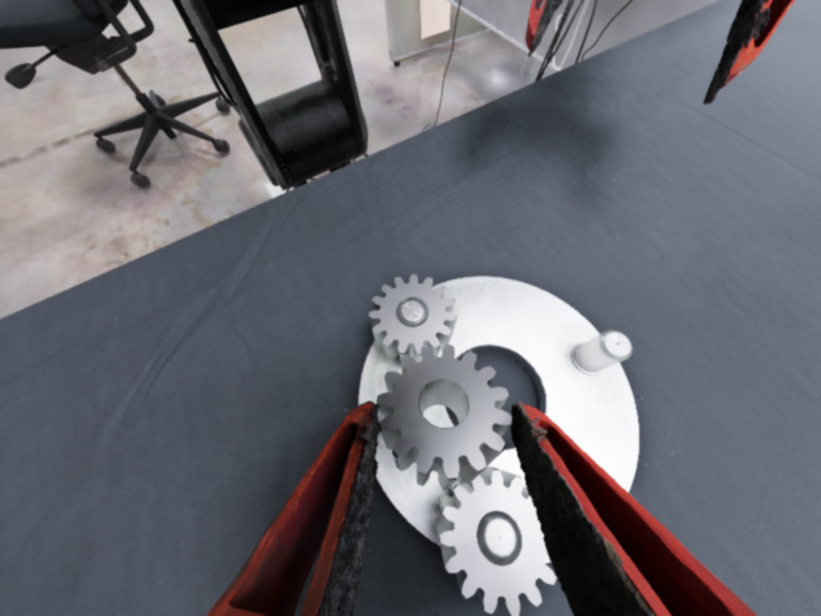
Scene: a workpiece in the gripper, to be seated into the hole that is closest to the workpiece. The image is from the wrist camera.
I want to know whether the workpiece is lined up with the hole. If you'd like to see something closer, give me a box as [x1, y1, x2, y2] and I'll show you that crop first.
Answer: [160, 180, 590, 610]
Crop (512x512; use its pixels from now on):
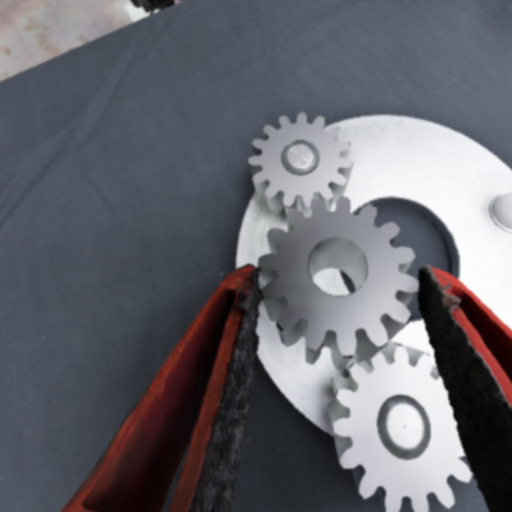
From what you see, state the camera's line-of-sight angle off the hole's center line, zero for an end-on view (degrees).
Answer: 16°
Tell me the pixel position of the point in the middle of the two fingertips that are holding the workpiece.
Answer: (337, 288)
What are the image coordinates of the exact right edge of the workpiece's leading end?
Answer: (398, 292)
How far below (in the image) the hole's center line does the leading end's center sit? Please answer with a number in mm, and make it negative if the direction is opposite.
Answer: 16.3
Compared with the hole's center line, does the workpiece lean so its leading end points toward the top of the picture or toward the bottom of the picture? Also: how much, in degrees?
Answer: Down, 13°
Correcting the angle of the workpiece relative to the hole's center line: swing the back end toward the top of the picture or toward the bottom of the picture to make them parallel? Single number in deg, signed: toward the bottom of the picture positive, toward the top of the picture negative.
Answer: 13
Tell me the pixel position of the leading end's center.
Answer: (332, 292)
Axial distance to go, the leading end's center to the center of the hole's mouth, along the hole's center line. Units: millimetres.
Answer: 32.1 mm
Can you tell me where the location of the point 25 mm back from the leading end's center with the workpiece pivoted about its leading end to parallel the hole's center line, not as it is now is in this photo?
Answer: (338, 287)
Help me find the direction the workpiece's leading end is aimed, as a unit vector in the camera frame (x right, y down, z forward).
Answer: [0.02, 0.60, 0.80]
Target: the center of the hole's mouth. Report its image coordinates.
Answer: (397, 254)
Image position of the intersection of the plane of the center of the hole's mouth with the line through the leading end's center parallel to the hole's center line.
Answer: (327, 296)
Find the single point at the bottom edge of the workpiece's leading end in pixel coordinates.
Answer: (336, 370)
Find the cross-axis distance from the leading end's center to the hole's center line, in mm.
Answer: 34.5 mm
